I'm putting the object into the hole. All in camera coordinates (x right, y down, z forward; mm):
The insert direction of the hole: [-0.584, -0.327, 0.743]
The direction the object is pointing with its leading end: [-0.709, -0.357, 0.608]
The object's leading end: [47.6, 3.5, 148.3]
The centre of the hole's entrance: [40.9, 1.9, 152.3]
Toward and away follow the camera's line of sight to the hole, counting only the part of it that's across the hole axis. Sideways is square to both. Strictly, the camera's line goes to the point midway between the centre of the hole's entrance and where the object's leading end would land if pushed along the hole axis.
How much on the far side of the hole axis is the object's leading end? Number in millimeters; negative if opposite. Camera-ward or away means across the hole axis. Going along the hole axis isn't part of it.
+2.5

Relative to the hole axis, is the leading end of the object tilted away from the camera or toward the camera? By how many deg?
Toward, 11 degrees

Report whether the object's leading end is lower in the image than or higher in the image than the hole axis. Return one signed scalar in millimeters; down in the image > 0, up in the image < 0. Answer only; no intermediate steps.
-1.5
